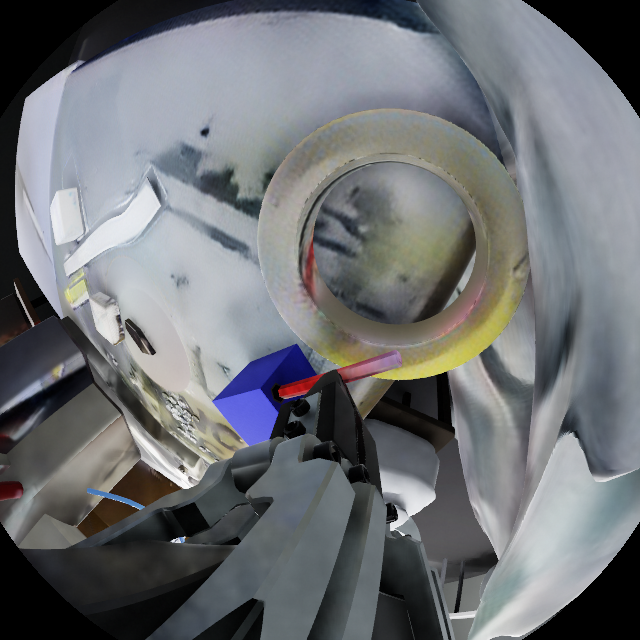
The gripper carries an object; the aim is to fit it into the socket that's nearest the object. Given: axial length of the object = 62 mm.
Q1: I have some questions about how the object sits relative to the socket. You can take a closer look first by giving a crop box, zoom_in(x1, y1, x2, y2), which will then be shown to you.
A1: zoom_in(250, 340, 350, 440)
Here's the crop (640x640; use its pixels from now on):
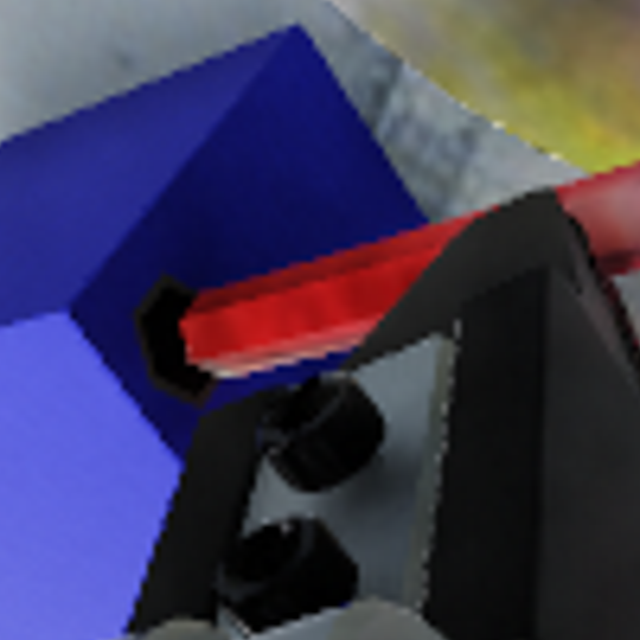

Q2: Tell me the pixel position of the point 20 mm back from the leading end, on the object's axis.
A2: [405, 283]

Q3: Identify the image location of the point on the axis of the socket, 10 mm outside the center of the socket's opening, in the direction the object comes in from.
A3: [277, 316]

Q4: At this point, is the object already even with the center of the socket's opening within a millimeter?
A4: Yes

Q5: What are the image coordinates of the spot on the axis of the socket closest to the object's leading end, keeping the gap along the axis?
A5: [185, 340]

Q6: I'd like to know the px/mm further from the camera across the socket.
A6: 8.6

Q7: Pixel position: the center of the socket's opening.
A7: [182, 340]

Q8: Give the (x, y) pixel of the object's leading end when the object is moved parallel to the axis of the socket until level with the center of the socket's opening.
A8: [203, 337]

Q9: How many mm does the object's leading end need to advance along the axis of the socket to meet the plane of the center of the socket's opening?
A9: 0.3 mm

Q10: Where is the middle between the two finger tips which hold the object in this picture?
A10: [533, 225]

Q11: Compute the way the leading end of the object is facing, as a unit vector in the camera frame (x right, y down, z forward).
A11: [-0.80, 0.35, 0.48]

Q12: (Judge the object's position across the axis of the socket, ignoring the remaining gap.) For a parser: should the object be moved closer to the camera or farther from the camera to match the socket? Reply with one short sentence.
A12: It should be moved closer to the camera.

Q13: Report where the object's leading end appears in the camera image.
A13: [205, 337]
